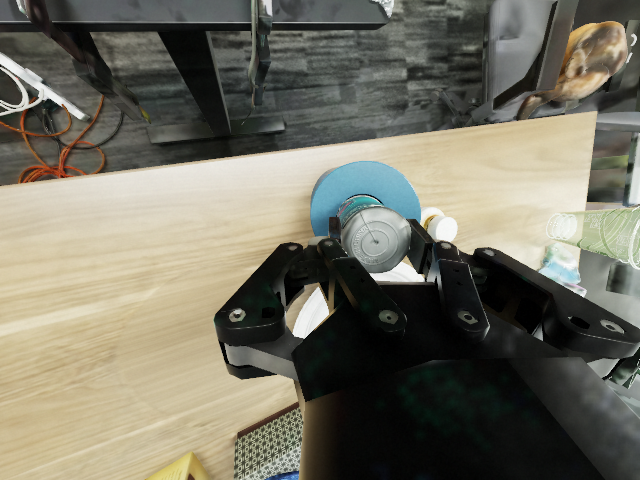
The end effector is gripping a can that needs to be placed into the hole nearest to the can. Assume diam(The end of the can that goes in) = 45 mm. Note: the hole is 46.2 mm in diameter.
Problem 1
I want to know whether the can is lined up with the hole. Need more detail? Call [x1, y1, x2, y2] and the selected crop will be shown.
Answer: [310, 160, 410, 260]
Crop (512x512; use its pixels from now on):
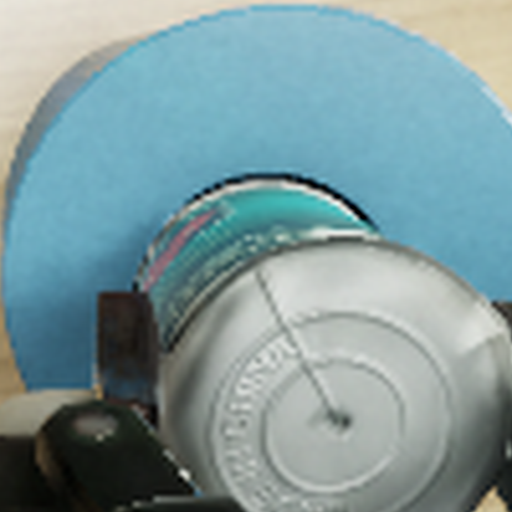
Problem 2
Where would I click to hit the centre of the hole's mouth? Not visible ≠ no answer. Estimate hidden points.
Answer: [266, 299]
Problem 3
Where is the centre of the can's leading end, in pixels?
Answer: [260, 309]
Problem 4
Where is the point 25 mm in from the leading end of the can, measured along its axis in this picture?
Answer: [283, 345]
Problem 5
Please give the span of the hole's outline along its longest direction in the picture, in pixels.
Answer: 256
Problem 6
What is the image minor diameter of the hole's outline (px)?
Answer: 244
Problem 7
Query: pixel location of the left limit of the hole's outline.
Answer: [142, 290]
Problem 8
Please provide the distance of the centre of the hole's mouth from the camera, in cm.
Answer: 22.5 cm
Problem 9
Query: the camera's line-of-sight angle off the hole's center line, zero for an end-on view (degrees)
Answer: 15
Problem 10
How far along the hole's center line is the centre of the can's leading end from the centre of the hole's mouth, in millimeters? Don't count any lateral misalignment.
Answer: Hard to tell when looking along the axis: roughly 3 to 27 mm. A side view would settle it.
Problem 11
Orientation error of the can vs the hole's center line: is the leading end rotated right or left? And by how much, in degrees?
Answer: 15 degrees left
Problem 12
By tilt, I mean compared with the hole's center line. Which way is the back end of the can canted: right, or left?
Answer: It's canted right.
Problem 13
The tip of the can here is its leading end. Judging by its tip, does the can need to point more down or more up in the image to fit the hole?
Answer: up
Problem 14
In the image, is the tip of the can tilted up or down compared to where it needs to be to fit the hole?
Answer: down
